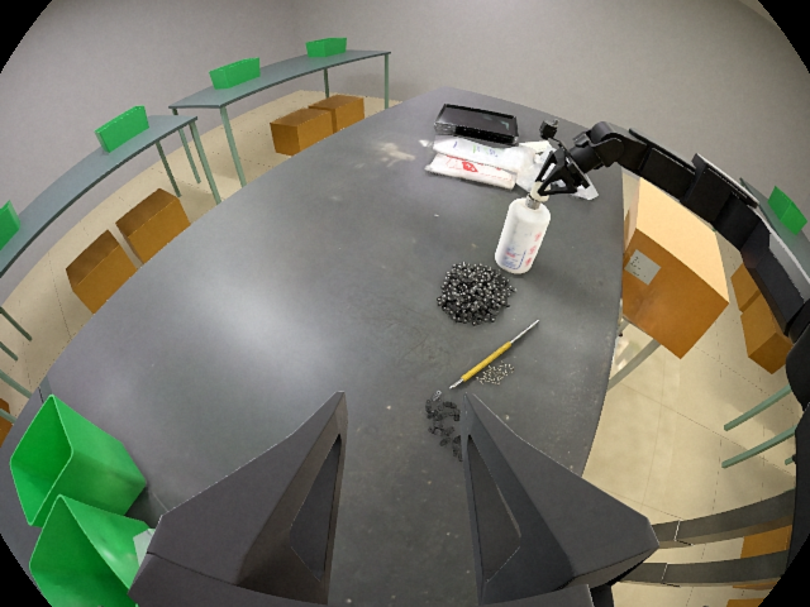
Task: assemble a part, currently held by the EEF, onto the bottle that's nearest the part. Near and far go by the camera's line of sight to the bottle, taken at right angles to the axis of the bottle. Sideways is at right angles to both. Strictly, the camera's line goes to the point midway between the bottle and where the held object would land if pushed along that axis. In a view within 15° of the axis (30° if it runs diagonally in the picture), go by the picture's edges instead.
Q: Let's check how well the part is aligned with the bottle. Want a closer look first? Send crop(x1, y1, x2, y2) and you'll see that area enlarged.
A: crop(470, 120, 600, 250)
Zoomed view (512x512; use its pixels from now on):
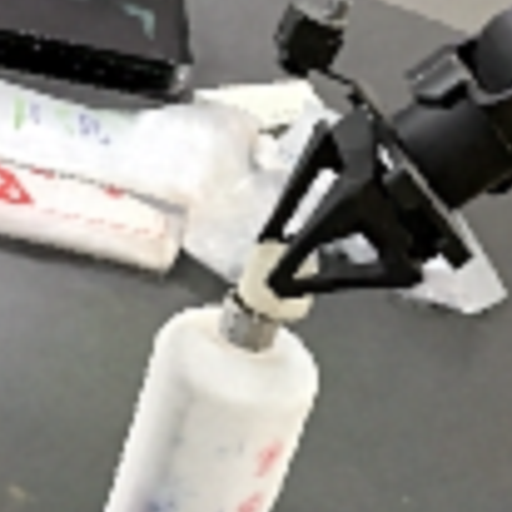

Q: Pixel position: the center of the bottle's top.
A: (255, 303)

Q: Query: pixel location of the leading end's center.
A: (272, 299)

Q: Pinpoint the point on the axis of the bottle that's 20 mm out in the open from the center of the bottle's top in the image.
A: (265, 272)

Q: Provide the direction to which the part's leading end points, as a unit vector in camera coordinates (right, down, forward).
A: [-0.02, 0.59, 0.81]

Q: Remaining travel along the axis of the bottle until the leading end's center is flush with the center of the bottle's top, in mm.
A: Hard to tell from this far: about 0 to 27 mm. A closer look would help.

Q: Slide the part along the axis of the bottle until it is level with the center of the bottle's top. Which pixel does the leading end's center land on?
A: (270, 305)
